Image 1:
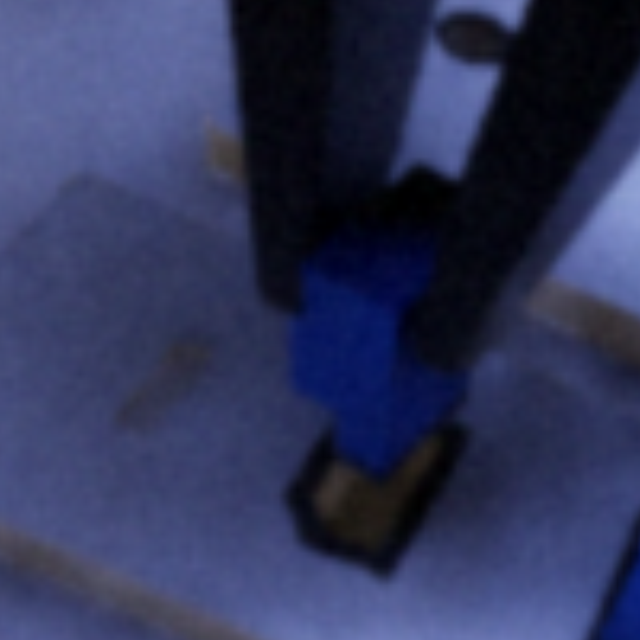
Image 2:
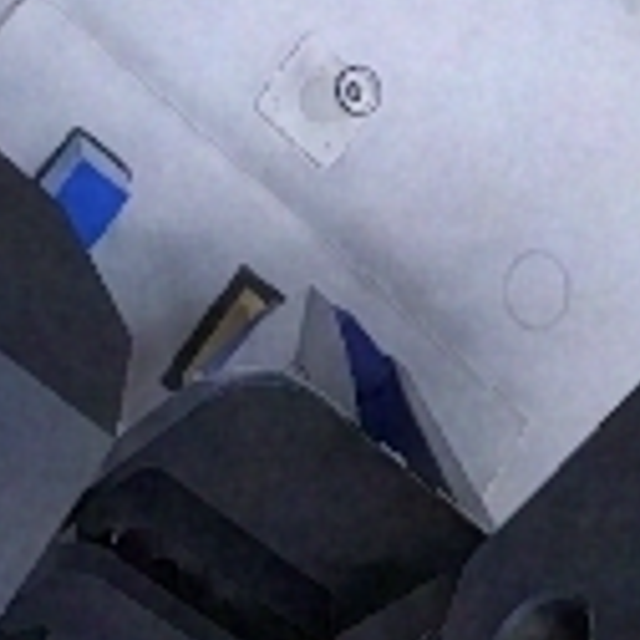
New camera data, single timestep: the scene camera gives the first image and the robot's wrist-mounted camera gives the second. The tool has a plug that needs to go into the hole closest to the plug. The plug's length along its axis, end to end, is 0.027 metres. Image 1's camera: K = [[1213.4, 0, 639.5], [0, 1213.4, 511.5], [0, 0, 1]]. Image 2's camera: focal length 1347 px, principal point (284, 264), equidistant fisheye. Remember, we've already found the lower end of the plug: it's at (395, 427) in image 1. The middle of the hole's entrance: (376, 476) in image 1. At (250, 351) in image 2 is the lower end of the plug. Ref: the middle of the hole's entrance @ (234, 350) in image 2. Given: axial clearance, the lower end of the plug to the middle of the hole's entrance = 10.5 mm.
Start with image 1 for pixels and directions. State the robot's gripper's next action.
Tilt the plug's rear end 10° closer to the camera, pivoting on its leading end. Move the plug 1.6 mm left. Then guide it straight in.
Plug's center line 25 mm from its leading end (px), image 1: (408, 247)
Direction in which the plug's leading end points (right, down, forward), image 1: [-0.20, 0.65, 0.73]
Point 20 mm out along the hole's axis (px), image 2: (285, 358)
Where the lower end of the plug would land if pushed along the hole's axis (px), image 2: (225, 347)
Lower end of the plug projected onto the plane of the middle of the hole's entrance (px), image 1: (390, 477)
